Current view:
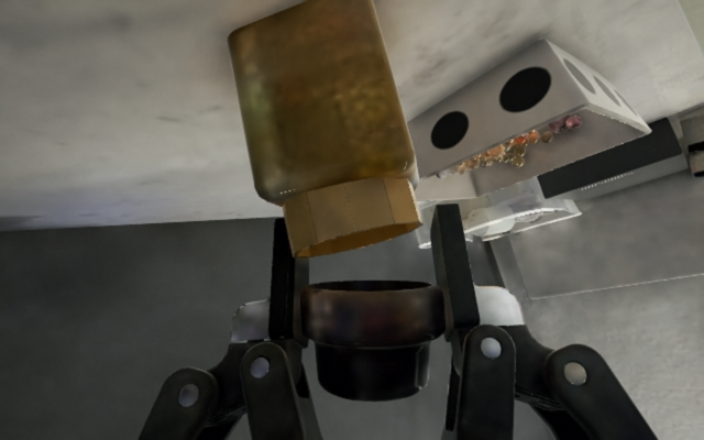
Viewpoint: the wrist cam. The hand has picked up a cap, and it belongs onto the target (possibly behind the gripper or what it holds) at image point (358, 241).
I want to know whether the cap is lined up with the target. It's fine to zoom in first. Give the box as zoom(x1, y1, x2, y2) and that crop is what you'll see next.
zoom(230, 180, 470, 420)
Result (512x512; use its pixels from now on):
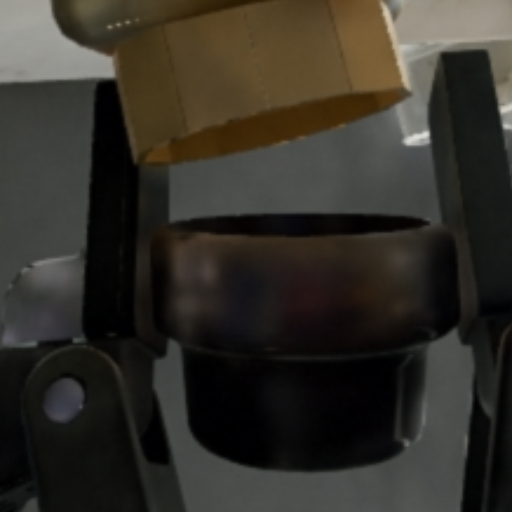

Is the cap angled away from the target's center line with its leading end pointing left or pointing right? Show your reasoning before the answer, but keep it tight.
Leading end at (300, 222)
30 mm back along its center line: (303, 426)
If it were straight, that would be at (351, 426)
The difference has a component of 47.2 px left
At about 6.83 px/mm, that's 47.2 / 6.83 = 6.9 mm
Its tail end leans asin(6.9 / 30) = 13° that way, so its leading end points right
Answer: right

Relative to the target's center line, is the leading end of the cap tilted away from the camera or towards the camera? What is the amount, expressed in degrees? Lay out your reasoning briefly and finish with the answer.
If it were straight, the cap would be seen about 90° from end-on
It's seen about 95° from end-on
Its tail end leans 95 - 90 = 5° away from the camera, so its leading end points towards the camera
Answer: towards, 5 deg

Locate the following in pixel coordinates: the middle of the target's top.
(274, 129)

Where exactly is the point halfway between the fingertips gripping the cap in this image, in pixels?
(288, 81)

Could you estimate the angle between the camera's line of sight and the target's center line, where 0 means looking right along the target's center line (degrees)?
83 deg

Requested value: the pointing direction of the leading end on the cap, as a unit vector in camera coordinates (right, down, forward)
[-0.01, -1.00, 0.08]

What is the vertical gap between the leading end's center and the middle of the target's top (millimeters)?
12.8 mm

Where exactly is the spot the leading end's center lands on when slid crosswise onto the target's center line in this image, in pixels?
(297, 222)

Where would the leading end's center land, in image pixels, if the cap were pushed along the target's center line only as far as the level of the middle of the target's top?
(279, 140)
